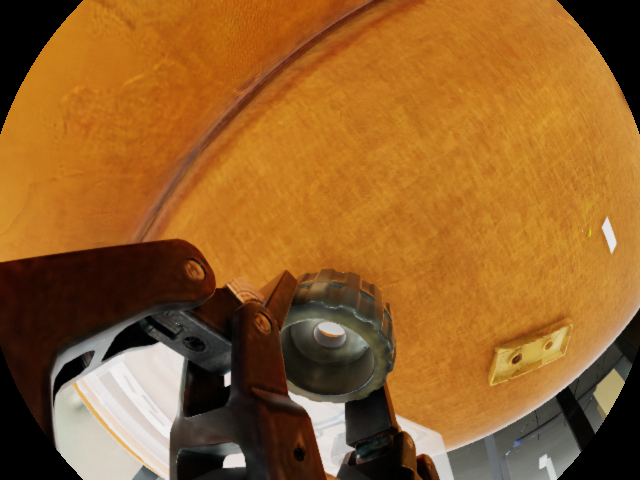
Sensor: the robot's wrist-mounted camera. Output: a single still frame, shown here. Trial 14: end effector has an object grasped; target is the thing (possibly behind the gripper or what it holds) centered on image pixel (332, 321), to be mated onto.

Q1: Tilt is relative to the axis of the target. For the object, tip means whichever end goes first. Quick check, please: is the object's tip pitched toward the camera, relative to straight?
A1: No

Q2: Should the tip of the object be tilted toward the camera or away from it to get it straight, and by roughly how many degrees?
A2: Toward the camera, 3°
